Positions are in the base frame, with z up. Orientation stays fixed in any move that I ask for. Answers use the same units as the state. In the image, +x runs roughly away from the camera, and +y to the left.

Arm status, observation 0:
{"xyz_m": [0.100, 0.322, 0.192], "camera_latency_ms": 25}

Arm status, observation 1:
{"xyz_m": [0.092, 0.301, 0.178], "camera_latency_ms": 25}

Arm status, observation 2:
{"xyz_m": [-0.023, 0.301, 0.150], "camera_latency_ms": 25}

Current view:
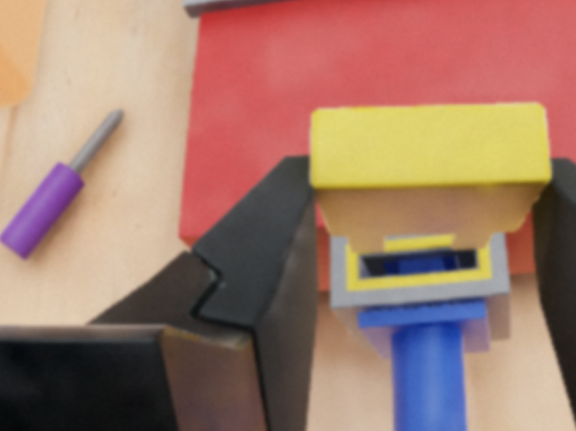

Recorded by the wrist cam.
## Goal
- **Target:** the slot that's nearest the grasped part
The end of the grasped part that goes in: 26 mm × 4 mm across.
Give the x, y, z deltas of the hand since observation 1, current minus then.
[-0.115, 0.000, -0.028]
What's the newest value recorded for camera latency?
25 ms
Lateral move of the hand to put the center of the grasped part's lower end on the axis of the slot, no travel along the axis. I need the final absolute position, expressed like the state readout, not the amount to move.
[-0.015, 0.303, 0.150]
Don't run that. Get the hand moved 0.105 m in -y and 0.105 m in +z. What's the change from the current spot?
[0.000, -0.105, 0.105]
